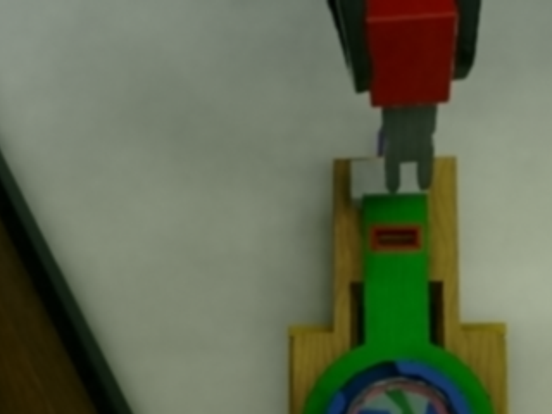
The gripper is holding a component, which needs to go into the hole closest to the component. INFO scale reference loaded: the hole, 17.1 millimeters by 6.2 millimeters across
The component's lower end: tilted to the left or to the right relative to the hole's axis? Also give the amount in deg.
right, 1°

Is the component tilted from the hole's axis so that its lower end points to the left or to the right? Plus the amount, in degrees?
right, 1°

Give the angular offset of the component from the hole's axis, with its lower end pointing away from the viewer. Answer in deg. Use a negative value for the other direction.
-17

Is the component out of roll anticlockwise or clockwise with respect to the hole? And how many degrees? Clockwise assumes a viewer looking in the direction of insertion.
anticlockwise, 3°

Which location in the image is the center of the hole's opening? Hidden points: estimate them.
(395, 238)

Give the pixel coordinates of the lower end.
(408, 189)

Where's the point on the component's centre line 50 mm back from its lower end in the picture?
(409, 14)

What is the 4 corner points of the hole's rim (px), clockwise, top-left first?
(375, 231), (415, 230), (415, 245), (375, 245)

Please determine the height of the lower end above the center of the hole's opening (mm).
37.2 mm

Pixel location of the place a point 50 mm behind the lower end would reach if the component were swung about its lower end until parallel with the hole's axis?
(412, 65)

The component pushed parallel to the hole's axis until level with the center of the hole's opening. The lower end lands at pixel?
(406, 238)

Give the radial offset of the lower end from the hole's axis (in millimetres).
4.8 mm
